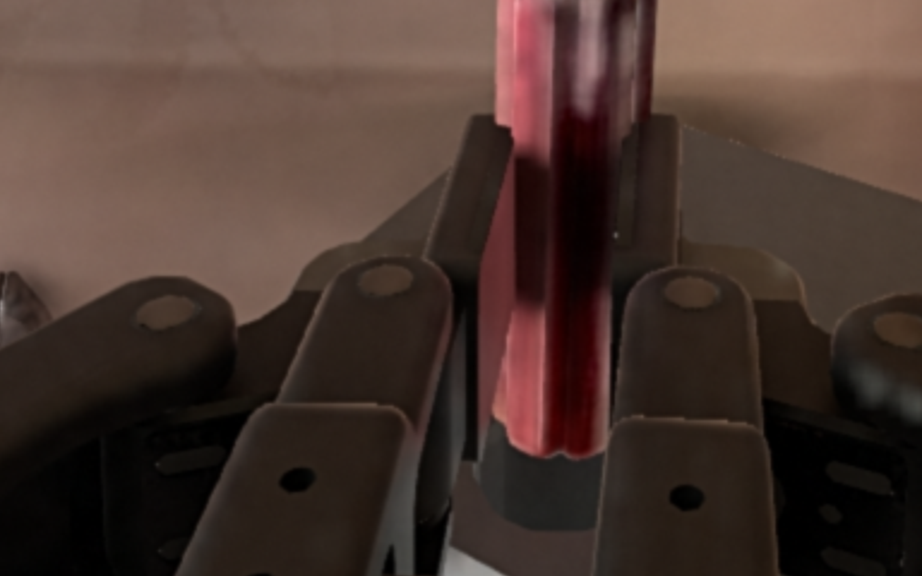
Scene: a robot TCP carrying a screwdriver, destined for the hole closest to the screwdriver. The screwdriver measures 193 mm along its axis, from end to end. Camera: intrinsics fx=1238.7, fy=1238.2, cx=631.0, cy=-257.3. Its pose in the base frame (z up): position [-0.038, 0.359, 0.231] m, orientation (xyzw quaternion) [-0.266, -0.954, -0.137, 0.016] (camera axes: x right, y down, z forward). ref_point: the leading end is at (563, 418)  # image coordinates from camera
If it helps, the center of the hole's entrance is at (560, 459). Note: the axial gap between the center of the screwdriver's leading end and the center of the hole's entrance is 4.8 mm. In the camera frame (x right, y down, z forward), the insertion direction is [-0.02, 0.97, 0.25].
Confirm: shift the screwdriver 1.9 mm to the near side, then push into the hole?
Yes. It's already straight, so go ahead.

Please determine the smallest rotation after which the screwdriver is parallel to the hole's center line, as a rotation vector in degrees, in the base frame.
[-1, 1, 1]

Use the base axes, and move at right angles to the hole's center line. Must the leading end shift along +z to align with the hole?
yes

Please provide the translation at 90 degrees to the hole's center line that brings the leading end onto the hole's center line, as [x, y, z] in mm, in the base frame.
[0.5, -0.3, 1.8]

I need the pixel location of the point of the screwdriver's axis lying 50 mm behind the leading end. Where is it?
(571, 79)

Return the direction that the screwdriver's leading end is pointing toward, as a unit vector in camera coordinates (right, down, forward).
[-0.03, 0.97, 0.23]

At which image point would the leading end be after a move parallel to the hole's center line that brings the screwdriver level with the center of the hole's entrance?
(563, 448)
